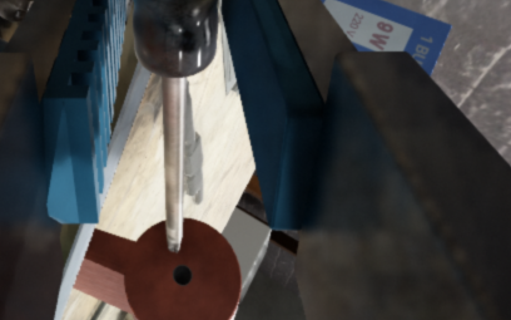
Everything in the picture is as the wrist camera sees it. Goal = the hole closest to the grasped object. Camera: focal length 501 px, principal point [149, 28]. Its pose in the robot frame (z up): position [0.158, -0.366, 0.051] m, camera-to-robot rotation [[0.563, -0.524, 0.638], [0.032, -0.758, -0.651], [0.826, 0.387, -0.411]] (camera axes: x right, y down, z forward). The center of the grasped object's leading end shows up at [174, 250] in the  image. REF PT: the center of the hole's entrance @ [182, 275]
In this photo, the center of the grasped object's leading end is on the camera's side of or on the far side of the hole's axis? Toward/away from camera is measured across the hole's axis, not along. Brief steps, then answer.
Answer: Leading end at [174, 250], hole at [182, 275]
Gap along the axis ≈ 10.1 mm
Pushed straight in, it lands at [175, 259]
Its miss has a component of 15.4 px away from the camera
Scale that way ≈ 3.05 px/mm
Offset = 15.4 / 3.05 = 5.0 mm
=> far side

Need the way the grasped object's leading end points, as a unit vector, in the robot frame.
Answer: [0.10, -1.00, 0.01]

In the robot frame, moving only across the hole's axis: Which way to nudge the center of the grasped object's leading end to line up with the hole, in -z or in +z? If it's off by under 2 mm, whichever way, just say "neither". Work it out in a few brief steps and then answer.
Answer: Move right ≈ 2.4 mm, along [0.55, 0.09, 0.83]
Move away from the camera ≈ -5.1 mm, along [0.82, 0.13, -0.56]
z: 2.4 × 0.83 + -5.1 × -0.56 = 4.8 mm
=> +z

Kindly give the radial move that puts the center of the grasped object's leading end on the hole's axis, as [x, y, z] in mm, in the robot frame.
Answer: [-2.8, -0.4, 4.8]

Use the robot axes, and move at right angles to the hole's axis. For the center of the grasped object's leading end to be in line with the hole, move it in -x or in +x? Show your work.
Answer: Move right ≈ 2.4 mm, along [0.55, 0.09, 0.83]
Move away from the camera ≈ -5.1 mm, along [0.82, 0.13, -0.56]
x: 2.4 × 0.55 + -5.1 × 0.82 = -2.9 mm
=> -x

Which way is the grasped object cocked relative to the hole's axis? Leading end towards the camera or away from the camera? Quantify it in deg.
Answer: 3° towards
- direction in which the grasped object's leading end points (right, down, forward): [0.03, 0.71, 0.71]
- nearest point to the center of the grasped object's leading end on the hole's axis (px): [182, 265]
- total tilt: 3°
